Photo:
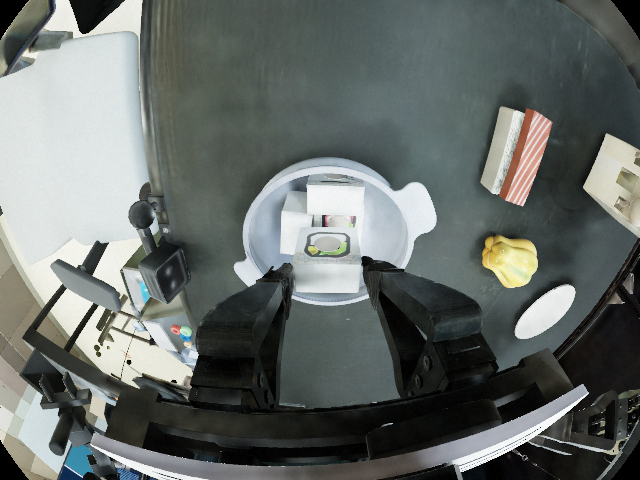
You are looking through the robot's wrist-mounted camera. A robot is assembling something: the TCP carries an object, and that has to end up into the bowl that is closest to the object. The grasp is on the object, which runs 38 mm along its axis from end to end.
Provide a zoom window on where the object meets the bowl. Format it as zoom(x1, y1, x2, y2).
zoom(210, 20, 560, 370)
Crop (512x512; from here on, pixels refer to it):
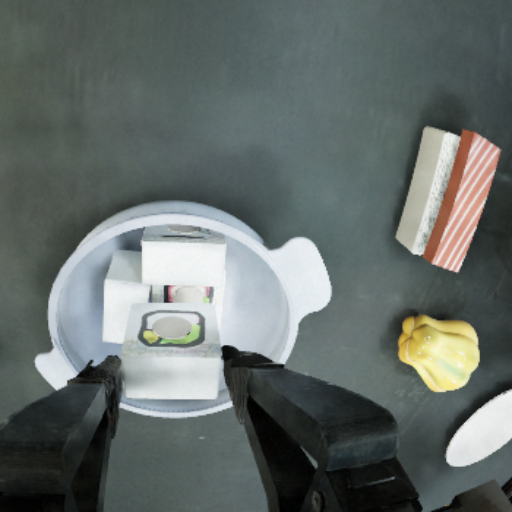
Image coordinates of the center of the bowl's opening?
(173, 335)
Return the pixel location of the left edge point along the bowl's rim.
(58, 332)
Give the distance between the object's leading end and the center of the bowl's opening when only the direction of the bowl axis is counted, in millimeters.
1.6 mm
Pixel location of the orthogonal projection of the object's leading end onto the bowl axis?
(173, 337)
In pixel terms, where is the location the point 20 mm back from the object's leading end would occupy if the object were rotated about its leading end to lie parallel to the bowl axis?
(172, 350)
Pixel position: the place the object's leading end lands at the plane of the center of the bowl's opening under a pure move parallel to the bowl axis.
(173, 321)
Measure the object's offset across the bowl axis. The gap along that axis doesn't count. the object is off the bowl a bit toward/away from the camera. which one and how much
toward, 7.9 mm
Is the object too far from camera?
No
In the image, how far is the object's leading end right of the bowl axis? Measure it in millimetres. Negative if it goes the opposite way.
-0.2
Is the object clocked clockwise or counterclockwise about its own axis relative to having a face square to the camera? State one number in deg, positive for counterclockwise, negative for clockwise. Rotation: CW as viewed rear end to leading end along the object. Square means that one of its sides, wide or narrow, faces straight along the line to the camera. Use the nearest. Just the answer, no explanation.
2
